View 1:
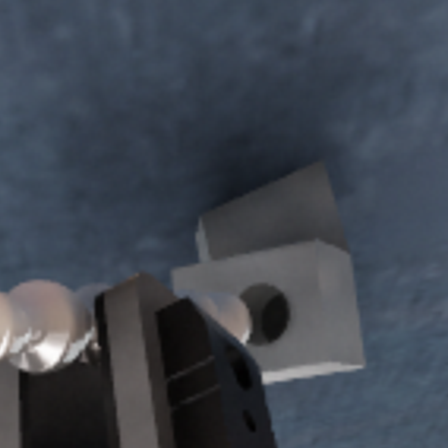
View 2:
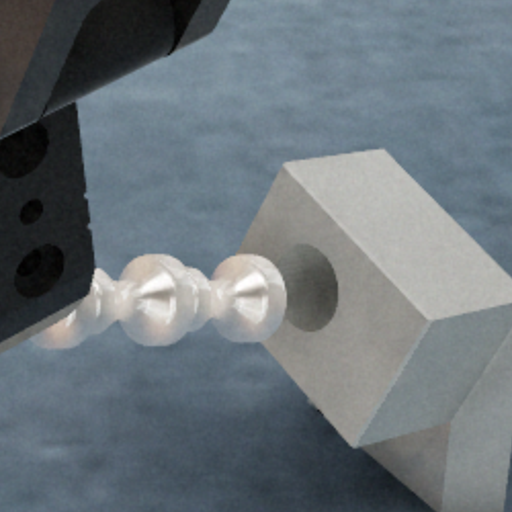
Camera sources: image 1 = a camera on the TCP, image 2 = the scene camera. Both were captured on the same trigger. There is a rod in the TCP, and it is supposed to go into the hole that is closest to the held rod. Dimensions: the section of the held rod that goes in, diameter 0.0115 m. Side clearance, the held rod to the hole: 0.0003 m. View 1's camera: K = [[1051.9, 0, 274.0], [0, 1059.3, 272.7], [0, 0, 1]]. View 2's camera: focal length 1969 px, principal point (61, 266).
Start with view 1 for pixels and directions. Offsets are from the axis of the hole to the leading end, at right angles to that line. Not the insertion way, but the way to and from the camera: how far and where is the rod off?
1.4 mm too far from the camera
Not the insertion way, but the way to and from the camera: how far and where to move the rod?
1.4 mm closer to the camera
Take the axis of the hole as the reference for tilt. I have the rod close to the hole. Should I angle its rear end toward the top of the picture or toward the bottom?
Top
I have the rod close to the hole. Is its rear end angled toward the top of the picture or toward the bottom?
Bottom
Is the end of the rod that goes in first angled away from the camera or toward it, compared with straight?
away
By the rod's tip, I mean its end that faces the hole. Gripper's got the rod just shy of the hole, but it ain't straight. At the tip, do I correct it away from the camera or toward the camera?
Toward
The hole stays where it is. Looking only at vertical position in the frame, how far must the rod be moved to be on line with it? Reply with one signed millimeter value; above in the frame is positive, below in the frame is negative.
+3.3 mm
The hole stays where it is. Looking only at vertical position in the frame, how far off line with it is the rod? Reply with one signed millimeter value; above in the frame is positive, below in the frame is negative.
-3.3 mm
